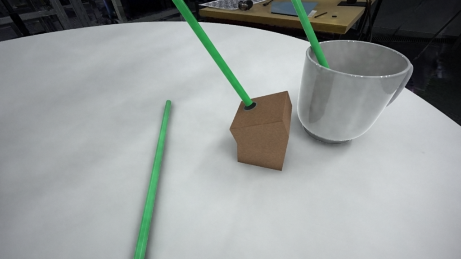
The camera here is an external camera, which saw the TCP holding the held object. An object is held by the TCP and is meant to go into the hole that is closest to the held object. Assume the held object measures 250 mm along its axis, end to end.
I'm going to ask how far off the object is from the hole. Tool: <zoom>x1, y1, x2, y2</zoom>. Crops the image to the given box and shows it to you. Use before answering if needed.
<zoom>180, 50, 280, 150</zoom>
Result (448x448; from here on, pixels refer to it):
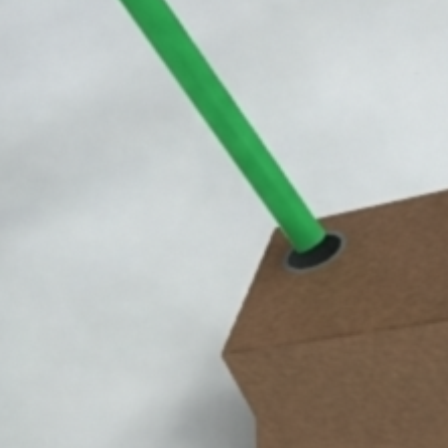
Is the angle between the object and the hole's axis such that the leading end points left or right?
Right
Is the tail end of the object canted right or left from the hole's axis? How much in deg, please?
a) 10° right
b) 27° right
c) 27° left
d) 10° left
d
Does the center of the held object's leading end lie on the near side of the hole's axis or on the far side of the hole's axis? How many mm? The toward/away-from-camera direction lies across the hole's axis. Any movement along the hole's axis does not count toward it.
0 mm
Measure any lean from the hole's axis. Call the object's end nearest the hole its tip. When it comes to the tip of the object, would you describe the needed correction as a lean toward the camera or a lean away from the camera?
Away
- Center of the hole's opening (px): (314, 251)
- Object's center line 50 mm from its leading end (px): (186, 60)
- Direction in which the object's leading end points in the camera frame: [0.57, 0.75, 0.32]
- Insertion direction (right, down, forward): [0.41, 0.74, 0.54]
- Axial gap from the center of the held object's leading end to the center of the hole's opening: 2 mm
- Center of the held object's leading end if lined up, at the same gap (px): (310, 242)
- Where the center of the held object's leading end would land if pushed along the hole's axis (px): (315, 250)
